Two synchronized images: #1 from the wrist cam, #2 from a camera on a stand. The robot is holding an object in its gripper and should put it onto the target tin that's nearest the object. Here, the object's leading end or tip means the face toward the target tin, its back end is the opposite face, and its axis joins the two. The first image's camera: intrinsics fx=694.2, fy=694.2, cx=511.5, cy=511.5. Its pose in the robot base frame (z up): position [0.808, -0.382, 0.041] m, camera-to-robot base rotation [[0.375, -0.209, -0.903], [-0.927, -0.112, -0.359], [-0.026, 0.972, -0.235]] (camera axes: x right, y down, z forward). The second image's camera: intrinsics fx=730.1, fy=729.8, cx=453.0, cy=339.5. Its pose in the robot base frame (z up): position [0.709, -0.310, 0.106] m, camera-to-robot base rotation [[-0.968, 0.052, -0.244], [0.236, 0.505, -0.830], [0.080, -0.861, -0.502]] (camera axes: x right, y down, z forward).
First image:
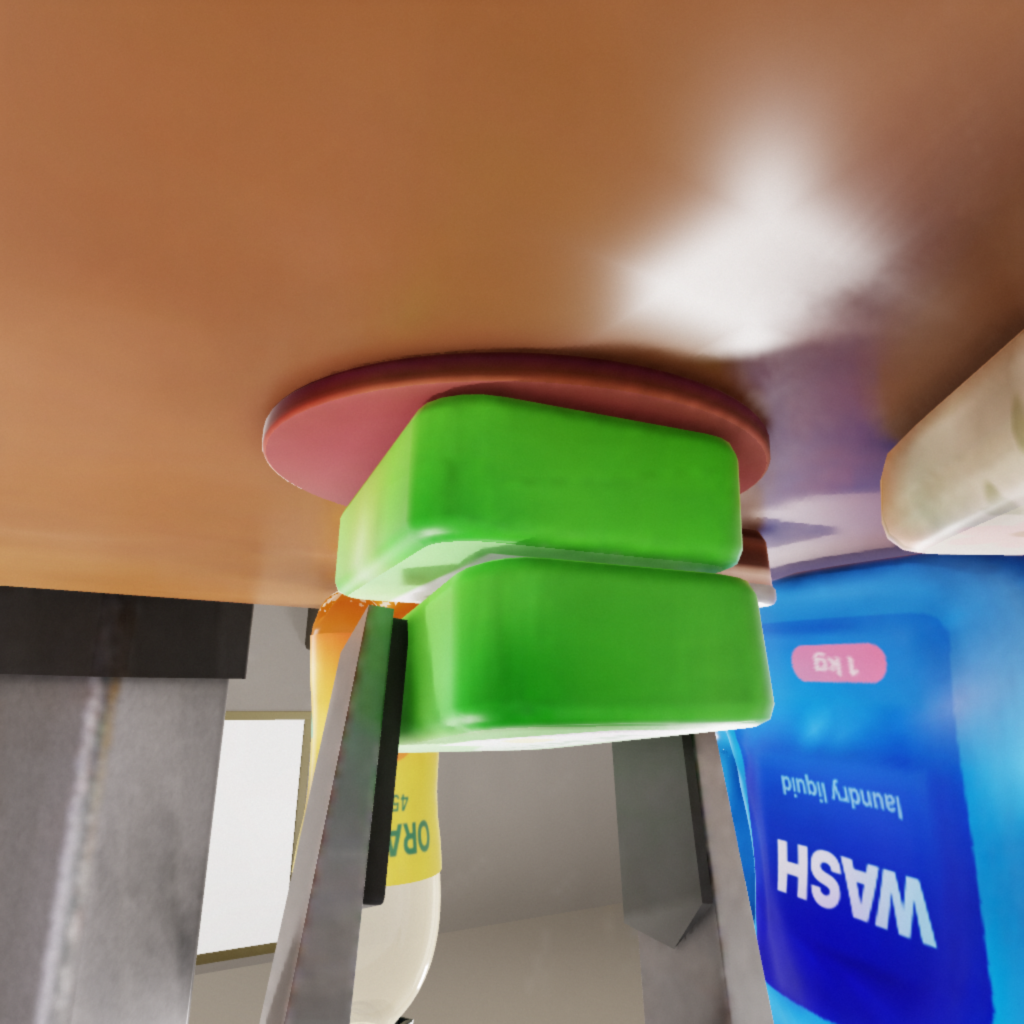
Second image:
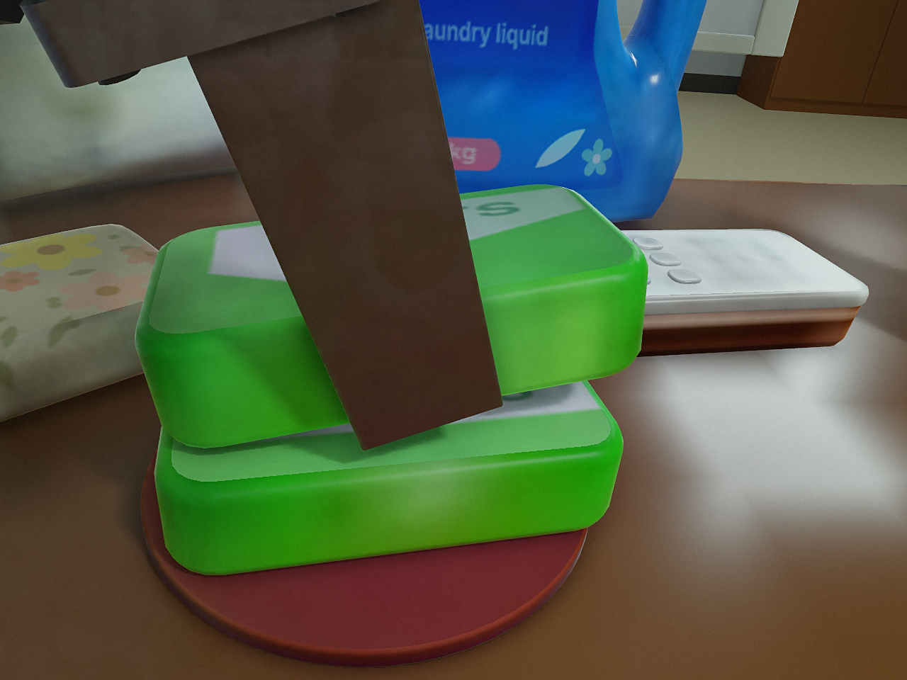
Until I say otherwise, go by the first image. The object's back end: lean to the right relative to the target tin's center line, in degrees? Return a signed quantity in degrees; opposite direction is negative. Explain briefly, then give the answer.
Leading end at (519, 623)
20 mm back along its center line: (523, 733)
If it were straight, that would be at (516, 733)
The difference has a component of 6.5 px to the right
At about 5.46 px/mm, that's 6.5 / 5.46 = 1.2 mm
Its back end leans asin(1.2 / 20) = 3° that way, so its leading end points to the left
=> 3
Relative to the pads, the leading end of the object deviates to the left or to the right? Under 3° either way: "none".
left
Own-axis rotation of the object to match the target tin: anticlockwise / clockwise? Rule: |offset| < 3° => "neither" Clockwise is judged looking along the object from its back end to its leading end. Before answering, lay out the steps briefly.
Across its leading end, its midline runs from (395, 617) to (626, 629)
Matched to the target tin, that would run from (395, 617) to (627, 628)
So it's rolled about 1° clockwise
=> neither
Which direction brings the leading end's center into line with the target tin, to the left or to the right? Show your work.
Leading end at (519, 623), target tin at (501, 586)
Gap along the axis ≈ 6.5 mm
Pushed straight on, it lands at (519, 589)
Its miss has a component of 18.9 px to the right
Scale that way ≈ 5.24 px/mm
Offset = 18.9 / 5.24 = 3.6 mm
=> left
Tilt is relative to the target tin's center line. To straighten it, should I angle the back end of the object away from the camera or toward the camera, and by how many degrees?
Away from the camera, 7 degrees
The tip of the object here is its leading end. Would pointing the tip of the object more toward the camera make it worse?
No
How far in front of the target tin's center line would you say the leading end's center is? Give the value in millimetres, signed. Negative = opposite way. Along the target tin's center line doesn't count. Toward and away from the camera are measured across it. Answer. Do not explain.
-4.0
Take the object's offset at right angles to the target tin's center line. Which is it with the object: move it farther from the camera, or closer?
Move it closer to the camera, 4.0 mm.
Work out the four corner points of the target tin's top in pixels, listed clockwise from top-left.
(330, 598), (427, 531), (768, 567), (535, 612)
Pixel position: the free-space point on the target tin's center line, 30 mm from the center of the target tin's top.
(496, 754)
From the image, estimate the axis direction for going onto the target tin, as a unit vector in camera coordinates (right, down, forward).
[0.03, -0.97, 0.24]
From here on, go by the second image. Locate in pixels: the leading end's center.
(400, 345)
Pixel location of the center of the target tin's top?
(390, 386)
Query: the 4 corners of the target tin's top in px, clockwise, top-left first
(175, 332), (545, 315), (641, 449), (149, 497)
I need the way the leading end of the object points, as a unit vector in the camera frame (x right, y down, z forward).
[0.05, 0.85, 0.52]
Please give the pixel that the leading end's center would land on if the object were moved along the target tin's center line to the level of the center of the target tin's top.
(398, 372)
